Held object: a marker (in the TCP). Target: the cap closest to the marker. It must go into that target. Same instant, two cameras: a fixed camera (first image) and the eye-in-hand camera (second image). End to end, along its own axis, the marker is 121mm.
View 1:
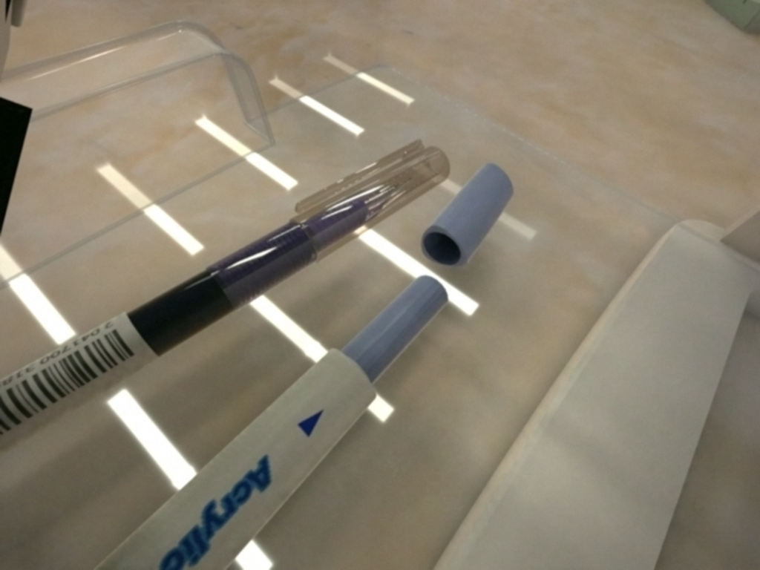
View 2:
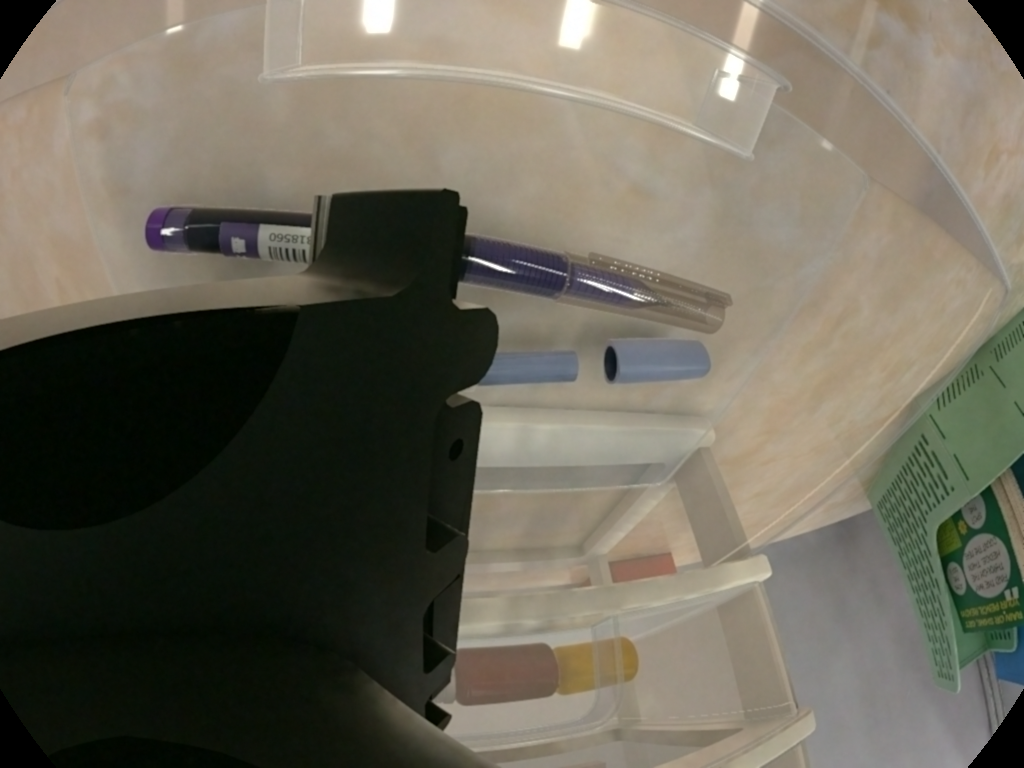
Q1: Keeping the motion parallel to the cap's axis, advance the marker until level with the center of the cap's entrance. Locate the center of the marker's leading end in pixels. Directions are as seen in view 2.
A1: (604, 364)
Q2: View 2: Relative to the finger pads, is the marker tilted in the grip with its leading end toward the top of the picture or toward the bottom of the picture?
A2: up
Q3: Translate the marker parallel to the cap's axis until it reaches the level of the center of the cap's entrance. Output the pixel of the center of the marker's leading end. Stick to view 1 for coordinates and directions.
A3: (451, 264)
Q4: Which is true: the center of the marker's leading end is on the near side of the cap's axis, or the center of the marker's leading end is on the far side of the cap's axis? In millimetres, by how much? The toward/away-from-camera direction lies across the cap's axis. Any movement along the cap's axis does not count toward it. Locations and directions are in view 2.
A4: far side, 4.8 mm
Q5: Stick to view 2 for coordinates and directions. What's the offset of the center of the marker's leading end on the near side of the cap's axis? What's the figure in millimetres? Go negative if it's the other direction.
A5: -4.8
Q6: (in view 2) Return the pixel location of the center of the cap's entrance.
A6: (610, 363)
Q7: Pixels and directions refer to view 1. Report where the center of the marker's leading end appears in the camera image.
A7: (431, 290)
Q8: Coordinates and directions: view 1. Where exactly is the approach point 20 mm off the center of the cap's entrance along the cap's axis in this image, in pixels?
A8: (396, 306)
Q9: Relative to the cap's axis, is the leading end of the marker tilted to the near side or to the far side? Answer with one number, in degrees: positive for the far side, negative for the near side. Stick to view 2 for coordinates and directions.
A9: 7.3
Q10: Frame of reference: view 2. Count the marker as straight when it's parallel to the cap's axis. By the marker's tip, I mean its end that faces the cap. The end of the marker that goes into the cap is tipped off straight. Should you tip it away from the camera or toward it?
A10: toward
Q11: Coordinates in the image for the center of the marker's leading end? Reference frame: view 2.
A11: (572, 365)
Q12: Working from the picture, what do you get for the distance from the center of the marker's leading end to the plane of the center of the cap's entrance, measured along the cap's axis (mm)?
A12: 9.8 mm
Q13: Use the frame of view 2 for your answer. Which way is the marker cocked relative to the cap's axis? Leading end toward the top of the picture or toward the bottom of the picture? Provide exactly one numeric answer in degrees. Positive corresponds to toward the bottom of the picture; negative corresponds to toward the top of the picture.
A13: 0.4
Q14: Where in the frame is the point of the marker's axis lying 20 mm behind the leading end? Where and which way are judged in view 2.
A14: (503, 368)
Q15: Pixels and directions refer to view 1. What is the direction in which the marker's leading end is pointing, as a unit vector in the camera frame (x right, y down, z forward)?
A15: [0.63, -0.56, 0.53]
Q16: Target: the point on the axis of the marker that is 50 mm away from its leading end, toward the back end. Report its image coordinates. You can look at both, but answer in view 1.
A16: (257, 469)
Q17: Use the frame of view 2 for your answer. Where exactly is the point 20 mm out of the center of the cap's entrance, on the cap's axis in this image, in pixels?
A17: (539, 366)
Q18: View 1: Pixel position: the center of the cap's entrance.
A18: (441, 248)
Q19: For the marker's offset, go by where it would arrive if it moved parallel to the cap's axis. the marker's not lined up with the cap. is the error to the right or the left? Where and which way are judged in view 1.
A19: to the right
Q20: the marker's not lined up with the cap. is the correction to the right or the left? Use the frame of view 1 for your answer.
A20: to the left
